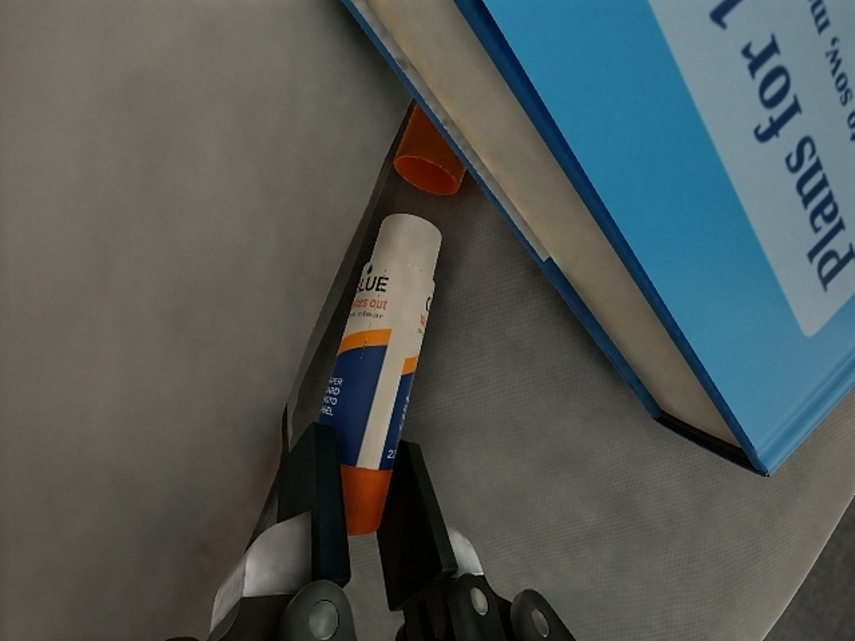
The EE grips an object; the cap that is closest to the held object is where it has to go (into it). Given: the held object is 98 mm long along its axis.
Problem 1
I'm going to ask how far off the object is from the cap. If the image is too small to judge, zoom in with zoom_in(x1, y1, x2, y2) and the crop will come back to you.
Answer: zoom_in(190, 120, 550, 480)
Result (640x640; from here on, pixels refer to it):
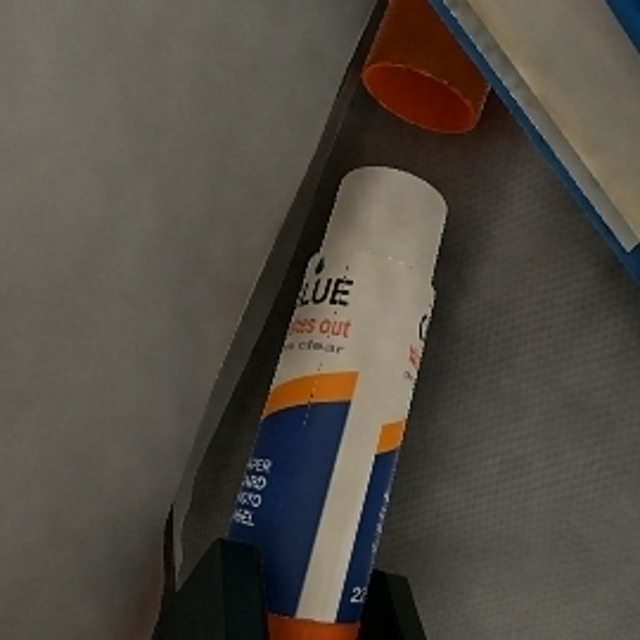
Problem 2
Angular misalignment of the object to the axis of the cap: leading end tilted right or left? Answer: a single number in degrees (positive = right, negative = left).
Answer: -5.0
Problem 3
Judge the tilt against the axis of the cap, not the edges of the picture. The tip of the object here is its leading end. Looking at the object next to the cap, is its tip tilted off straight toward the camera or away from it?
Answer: Its tip is tilted off away from the camera.
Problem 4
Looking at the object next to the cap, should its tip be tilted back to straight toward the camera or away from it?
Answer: Its tip should be tilted back toward the camera.
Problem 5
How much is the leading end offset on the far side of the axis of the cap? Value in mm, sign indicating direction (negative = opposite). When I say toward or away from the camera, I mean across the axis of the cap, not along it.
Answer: -0.9
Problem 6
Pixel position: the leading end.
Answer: (393, 201)
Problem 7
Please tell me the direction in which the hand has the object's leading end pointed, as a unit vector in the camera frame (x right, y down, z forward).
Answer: [0.22, -0.93, 0.29]
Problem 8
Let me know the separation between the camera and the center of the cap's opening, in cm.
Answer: 13.9 cm
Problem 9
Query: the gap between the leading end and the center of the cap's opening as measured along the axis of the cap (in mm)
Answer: 22.5
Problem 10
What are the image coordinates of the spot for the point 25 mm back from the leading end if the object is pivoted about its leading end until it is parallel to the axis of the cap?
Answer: (352, 310)
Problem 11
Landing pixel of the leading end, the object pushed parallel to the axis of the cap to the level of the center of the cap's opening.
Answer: (430, 104)
